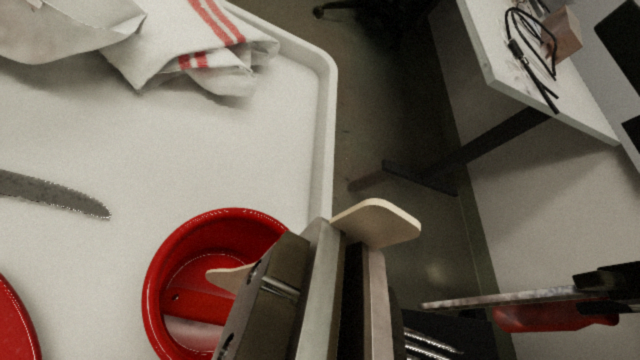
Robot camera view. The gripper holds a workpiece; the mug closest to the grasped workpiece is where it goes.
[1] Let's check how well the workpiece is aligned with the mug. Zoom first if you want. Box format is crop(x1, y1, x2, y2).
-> crop(40, 10, 390, 360)
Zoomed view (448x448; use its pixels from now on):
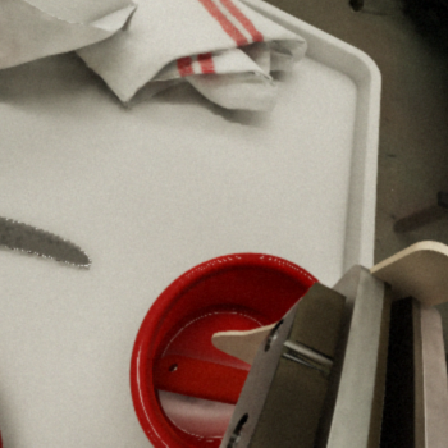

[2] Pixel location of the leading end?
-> [241, 358]

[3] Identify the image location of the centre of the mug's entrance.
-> [253, 353]

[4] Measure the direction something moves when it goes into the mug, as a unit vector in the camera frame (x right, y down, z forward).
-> [-0.47, 0.43, 0.77]

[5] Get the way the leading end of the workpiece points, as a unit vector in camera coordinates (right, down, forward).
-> [-0.48, 0.40, 0.78]

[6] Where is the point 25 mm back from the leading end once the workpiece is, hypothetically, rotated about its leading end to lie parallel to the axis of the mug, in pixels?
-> [256, 348]

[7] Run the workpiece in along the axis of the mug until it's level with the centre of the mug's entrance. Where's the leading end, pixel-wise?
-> [239, 359]

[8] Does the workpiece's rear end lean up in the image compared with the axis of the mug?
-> No

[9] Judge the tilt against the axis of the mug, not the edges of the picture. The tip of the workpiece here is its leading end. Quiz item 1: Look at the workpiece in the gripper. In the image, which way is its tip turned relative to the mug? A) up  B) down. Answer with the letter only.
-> A

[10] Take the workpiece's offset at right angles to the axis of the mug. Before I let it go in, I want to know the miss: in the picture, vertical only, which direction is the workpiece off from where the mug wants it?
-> Down

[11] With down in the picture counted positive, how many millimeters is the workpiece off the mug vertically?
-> 2.7 mm

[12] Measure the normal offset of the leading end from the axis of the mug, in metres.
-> 0.0064
